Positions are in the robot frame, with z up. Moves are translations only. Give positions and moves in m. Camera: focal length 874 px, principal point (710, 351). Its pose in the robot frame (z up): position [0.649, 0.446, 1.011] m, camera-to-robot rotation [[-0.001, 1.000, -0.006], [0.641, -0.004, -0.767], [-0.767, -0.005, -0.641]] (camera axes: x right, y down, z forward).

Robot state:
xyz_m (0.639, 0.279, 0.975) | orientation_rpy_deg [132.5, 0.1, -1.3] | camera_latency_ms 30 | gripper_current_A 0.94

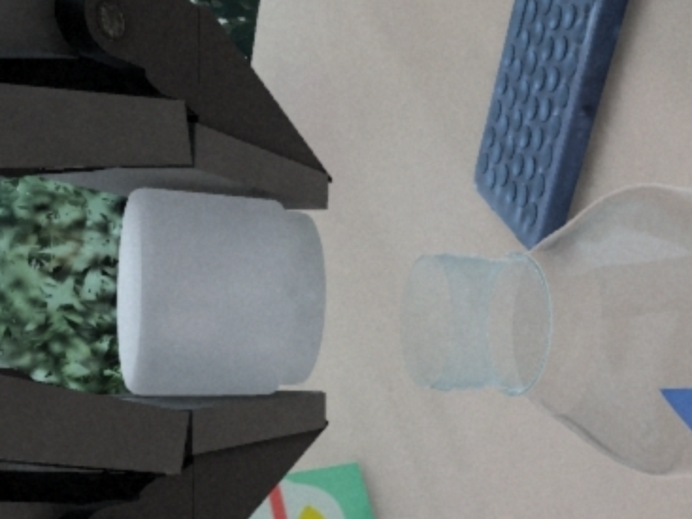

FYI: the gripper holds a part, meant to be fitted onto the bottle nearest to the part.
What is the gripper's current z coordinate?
0.975

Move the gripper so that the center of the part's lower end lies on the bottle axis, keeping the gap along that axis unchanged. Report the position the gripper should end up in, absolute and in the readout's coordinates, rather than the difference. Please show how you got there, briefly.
Now at (0.639, 0.279, 0.975)
Move by (0.003, -0.002, 0.000)
x: 0.639 + 0.003 = 0.642
y: 0.279 - 0.002 = 0.277
z: 0.975 + 0.000 = 0.975
=> (0.642, 0.277, 0.975)
